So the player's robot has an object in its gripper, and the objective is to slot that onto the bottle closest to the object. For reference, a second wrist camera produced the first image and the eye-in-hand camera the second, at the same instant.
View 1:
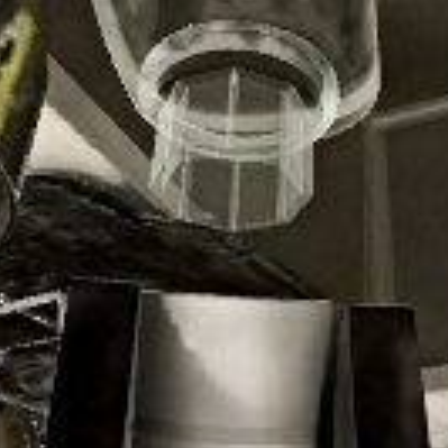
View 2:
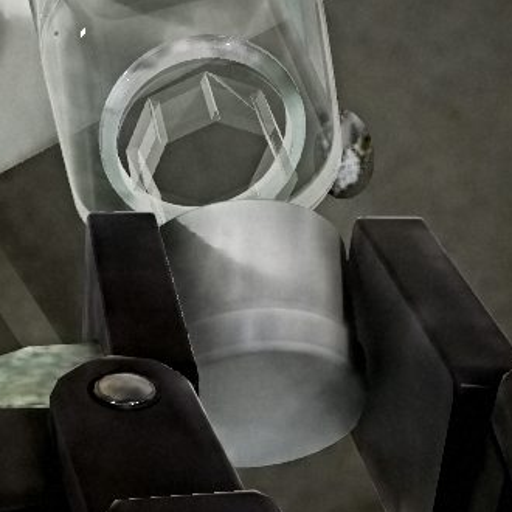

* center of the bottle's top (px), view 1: (230, 193)
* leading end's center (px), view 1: (234, 297)
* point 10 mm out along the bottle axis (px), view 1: (224, 273)
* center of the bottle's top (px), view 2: (215, 185)
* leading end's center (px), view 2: (235, 266)
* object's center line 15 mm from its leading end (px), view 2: (250, 381)
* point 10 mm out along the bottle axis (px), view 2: (226, 225)
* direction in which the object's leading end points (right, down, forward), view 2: [0.00, -0.85, 0.53]
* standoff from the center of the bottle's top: 11 mm
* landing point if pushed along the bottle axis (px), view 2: (223, 221)
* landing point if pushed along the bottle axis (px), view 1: (240, 214)
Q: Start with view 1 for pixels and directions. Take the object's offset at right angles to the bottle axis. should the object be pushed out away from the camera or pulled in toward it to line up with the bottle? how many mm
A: pulled in toward the camera, 5 mm
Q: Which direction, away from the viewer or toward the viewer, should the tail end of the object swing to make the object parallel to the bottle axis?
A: toward
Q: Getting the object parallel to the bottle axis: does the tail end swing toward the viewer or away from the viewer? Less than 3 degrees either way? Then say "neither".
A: toward
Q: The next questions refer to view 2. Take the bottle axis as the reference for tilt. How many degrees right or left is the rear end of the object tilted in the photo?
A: 6° left.
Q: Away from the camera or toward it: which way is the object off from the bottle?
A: away
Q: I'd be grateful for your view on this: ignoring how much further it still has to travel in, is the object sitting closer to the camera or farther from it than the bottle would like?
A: farther
